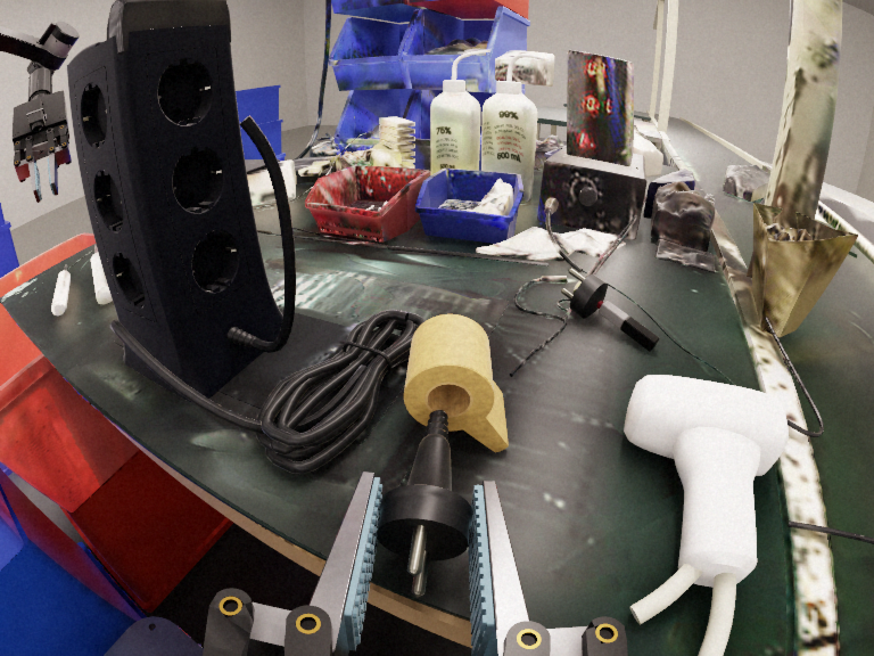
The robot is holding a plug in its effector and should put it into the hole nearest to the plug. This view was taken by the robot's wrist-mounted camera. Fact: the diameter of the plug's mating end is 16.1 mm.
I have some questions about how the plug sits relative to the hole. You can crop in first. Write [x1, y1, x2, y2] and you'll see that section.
[360, 330, 540, 510]
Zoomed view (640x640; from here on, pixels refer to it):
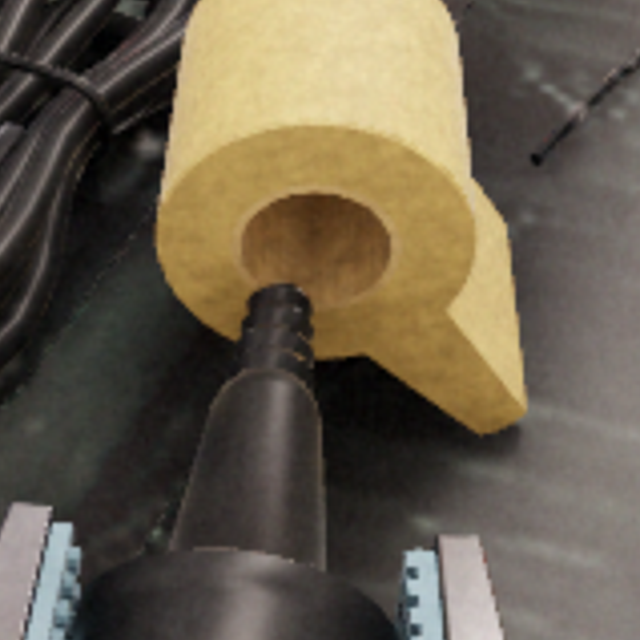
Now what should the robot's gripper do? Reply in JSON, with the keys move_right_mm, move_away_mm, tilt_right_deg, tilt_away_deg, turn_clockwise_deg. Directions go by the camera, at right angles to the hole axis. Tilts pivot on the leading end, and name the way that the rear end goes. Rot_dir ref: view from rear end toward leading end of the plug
{"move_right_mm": 4.1, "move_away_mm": -5.7, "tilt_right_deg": 3, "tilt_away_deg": -1, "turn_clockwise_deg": 0}
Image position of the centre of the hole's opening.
(316, 249)
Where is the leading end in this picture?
(282, 291)
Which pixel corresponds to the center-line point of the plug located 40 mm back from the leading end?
(248, 550)
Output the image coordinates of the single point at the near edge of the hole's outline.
(318, 192)
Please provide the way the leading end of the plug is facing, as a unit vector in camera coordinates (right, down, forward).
[0.10, -0.56, 0.83]
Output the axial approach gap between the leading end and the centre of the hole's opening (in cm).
0.19 cm
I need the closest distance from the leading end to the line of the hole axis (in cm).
0.70 cm
